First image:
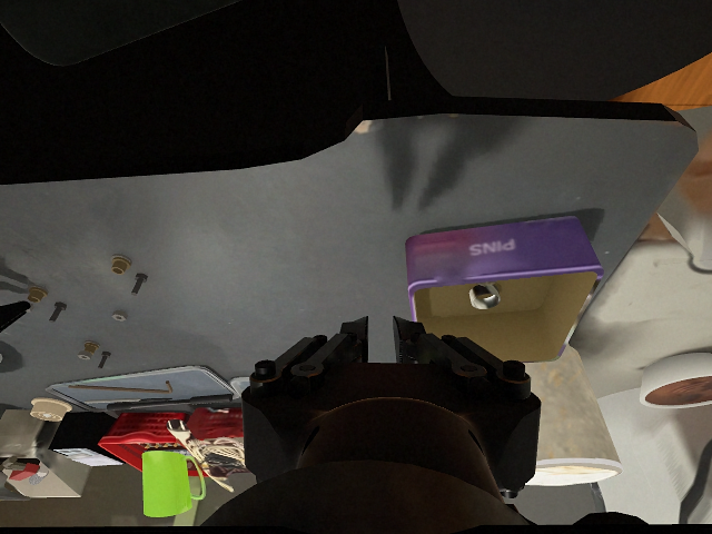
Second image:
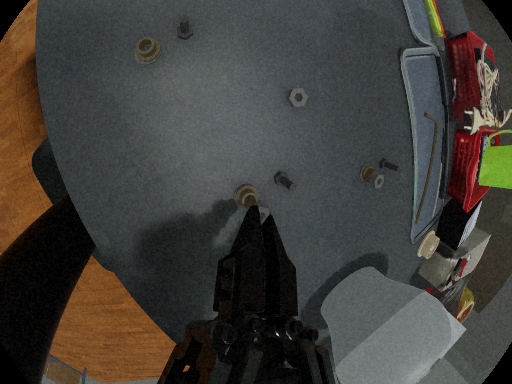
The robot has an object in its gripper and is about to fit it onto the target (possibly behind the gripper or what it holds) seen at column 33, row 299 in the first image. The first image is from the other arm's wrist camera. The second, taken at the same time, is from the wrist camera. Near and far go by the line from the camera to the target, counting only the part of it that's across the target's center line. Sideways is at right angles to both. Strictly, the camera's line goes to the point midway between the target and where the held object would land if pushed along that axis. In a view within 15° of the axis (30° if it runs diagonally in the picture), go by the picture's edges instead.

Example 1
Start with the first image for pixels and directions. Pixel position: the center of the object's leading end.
x=26, y=304

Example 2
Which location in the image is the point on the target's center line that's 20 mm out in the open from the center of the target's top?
x=21, y=318

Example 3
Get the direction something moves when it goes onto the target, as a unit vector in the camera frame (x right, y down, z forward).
[0.02, -0.77, 0.63]

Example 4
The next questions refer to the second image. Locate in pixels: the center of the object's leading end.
x=257, y=211

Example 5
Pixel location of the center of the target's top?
x=250, y=200

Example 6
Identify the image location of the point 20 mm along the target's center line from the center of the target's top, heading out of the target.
x=260, y=215

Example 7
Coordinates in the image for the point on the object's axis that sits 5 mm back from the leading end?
x=260, y=215

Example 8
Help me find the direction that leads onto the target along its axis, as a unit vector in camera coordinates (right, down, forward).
[-0.28, -0.35, 0.89]

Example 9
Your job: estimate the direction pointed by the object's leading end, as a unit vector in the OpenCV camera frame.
[-0.31, -0.41, 0.86]

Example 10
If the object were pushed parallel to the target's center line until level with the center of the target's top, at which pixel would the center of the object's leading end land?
x=256, y=209

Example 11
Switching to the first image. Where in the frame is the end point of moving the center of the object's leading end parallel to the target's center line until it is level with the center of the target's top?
x=28, y=301

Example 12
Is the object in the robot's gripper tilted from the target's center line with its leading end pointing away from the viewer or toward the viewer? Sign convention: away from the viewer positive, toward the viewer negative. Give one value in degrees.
-3.7

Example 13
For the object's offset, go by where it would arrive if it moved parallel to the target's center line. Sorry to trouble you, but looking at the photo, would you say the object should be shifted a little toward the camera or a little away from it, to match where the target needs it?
toward

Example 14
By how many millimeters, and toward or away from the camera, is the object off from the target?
7.2 mm away from the camera.
